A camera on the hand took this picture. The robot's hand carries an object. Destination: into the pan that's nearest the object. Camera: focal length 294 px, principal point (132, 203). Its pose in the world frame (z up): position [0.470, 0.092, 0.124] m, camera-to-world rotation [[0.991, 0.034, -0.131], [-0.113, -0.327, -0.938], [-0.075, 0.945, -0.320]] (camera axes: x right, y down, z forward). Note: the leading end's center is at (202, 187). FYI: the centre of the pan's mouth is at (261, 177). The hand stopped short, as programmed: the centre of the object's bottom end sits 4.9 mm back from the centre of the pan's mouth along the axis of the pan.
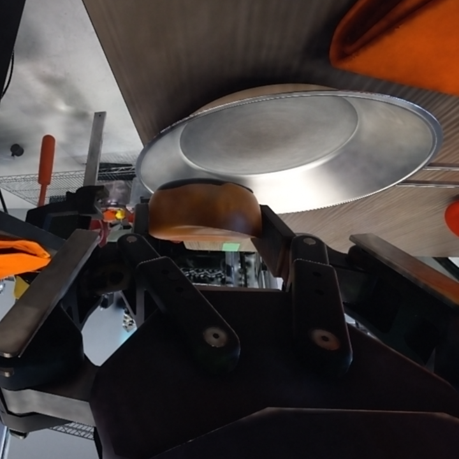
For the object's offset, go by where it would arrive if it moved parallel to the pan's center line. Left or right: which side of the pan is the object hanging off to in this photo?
left
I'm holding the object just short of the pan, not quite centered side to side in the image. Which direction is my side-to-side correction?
Rightward.
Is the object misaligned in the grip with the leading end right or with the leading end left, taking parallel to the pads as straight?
right
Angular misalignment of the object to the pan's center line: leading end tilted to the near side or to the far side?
near side
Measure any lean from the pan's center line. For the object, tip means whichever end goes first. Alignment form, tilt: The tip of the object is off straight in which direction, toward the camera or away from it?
The tip is off straight by 7° toward the camera.
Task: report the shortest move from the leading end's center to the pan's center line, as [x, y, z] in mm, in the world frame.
[30.6, 3.7, 0.0]
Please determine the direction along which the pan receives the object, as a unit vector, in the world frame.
[0.00, 0.00, -1.00]
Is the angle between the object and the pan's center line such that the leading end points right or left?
right
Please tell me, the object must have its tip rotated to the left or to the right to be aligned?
To the left.
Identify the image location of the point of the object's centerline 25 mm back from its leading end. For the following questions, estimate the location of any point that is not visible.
(202, 231)
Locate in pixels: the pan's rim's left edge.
(145, 184)
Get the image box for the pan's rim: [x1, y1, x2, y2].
[141, 98, 431, 213]
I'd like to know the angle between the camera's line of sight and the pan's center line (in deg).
67°
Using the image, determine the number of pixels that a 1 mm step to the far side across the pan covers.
0.8
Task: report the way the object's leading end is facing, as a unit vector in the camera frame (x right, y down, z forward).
[0.06, -0.98, 0.19]
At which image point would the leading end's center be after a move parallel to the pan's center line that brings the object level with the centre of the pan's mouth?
(202, 179)
